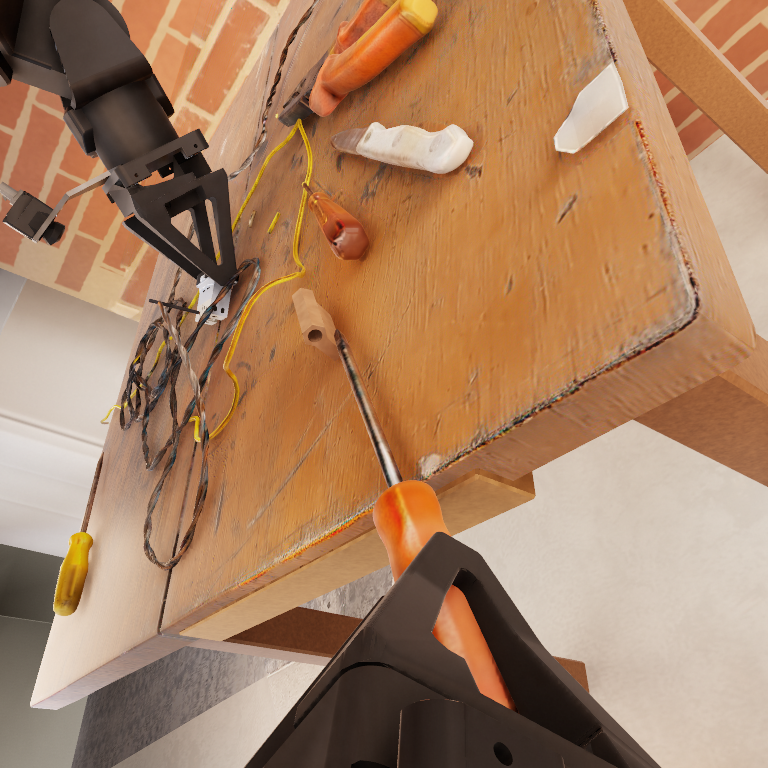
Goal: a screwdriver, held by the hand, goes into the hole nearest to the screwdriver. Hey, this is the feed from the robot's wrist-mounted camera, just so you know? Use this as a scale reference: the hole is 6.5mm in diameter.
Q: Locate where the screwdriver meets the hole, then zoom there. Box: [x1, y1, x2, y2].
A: [290, 280, 400, 390]
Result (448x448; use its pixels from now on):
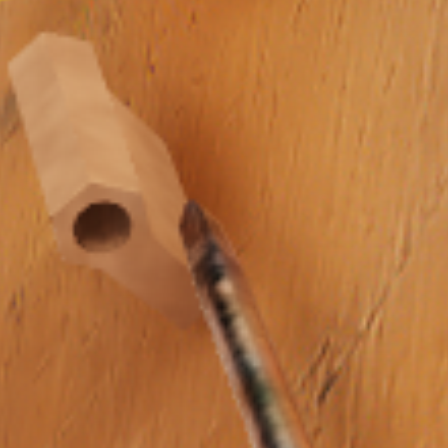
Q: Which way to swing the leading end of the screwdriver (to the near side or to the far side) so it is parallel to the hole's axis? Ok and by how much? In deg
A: 1.0 deg to the far side
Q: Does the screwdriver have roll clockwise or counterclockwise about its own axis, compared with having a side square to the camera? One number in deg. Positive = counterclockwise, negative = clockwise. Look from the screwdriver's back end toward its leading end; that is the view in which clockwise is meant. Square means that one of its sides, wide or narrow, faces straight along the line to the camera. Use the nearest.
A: 25.2
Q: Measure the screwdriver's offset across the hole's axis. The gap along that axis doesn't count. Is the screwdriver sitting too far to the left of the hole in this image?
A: No
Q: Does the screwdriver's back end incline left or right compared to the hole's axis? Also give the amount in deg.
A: 0.4 deg right
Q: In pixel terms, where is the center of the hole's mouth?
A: [102, 227]
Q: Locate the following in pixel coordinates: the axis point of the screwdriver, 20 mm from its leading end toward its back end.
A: [228, 301]
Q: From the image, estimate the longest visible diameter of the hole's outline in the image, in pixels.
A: 61
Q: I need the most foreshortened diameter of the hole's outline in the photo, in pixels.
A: 52
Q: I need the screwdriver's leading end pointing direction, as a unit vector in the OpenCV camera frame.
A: [-0.25, -0.57, 0.78]
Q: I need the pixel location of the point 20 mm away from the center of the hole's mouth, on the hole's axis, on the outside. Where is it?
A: [132, 325]
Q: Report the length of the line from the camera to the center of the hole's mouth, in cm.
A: 28.4 cm
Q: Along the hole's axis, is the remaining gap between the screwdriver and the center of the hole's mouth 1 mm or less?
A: yes
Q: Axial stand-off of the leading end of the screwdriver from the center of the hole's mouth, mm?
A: 0 mm
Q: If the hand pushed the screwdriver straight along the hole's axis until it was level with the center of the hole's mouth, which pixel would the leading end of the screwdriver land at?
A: [190, 200]
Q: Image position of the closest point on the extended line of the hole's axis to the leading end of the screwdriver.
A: [102, 229]
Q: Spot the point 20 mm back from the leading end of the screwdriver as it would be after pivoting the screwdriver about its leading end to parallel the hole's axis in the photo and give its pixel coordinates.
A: [226, 298]
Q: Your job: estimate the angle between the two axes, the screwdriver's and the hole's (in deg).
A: 1.0
